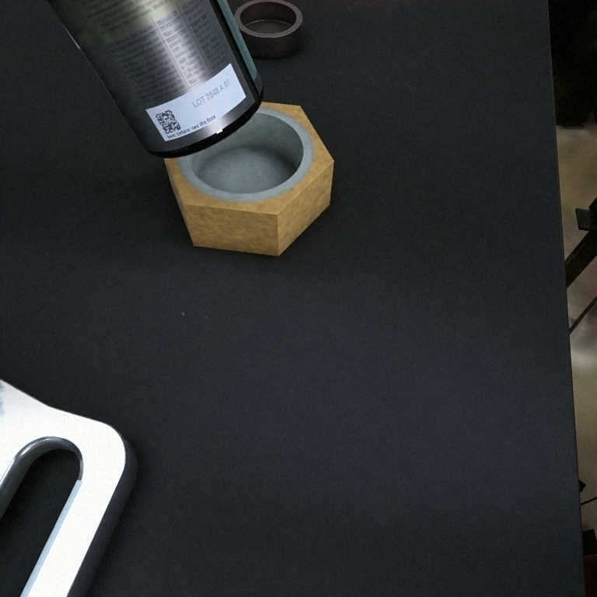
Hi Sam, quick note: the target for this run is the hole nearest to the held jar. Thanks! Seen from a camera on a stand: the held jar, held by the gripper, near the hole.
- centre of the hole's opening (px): [245, 150]
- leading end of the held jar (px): [207, 123]
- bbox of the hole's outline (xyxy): [187, 112, 303, 193]
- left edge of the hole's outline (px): [187, 156]
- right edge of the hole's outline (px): [302, 144]
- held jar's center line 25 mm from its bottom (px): [180, 73]
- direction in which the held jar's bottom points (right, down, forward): [0.36, 0.66, 0.66]

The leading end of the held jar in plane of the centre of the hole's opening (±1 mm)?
no
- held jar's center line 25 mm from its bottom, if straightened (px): [199, 76]
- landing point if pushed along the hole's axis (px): [218, 189]

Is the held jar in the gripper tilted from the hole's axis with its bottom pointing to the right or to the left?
right

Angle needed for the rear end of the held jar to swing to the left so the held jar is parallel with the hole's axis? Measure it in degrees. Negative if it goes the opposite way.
-20

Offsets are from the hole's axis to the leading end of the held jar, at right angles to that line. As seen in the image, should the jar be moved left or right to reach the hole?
Right

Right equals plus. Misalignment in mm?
-18.2 mm

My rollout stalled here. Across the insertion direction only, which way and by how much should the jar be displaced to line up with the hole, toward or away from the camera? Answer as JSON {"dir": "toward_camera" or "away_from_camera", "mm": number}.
{"dir": "away_from_camera", "mm": 28.4}

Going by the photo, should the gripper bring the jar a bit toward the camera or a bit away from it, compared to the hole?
A bit away from the camera, 28.4 mm.

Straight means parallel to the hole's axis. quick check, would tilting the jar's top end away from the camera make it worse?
yes
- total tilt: 26°
